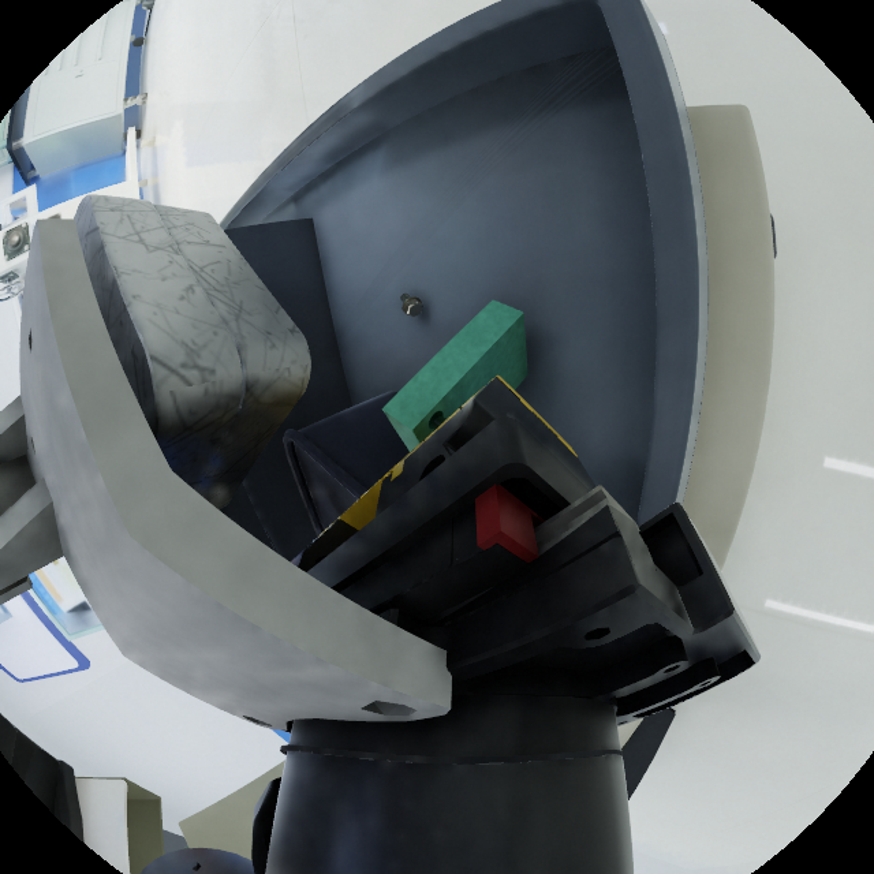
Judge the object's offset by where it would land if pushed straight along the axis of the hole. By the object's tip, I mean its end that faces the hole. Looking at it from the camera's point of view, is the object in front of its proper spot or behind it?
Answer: behind
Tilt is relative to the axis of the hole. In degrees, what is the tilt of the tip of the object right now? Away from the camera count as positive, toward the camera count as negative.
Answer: +10°
